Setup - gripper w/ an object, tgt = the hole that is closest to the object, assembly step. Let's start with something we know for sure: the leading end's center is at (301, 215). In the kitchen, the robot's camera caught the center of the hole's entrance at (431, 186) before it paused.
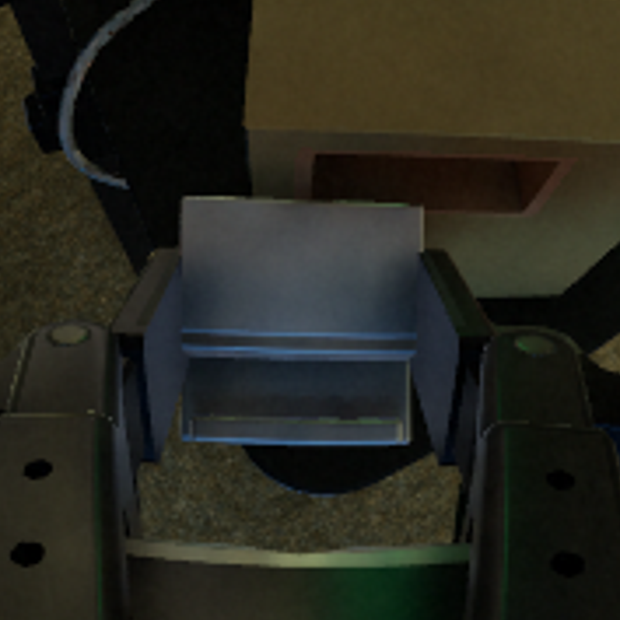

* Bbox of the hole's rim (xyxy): [309, 153, 560, 212]
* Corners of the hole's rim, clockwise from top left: (314, 153), (560, 161), (523, 212), (309, 208)
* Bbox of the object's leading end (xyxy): [181, 192, 424, 234]
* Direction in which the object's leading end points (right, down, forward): [0.01, -0.93, 0.38]
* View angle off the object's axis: 70.6 degrees
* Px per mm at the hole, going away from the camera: 2.6
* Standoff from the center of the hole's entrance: 2.9 mm
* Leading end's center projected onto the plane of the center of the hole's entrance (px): (301, 202)
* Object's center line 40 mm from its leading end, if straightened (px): (298, 430)
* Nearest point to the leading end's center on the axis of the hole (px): (432, 200)
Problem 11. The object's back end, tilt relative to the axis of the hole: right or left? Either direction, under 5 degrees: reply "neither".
neither
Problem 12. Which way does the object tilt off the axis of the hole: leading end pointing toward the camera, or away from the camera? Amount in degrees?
Toward, 6.5 degrees
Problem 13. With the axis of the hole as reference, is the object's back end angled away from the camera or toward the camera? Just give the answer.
Away
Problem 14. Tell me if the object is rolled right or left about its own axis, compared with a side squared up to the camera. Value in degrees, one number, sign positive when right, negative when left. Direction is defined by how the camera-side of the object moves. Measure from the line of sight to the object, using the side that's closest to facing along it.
2.3
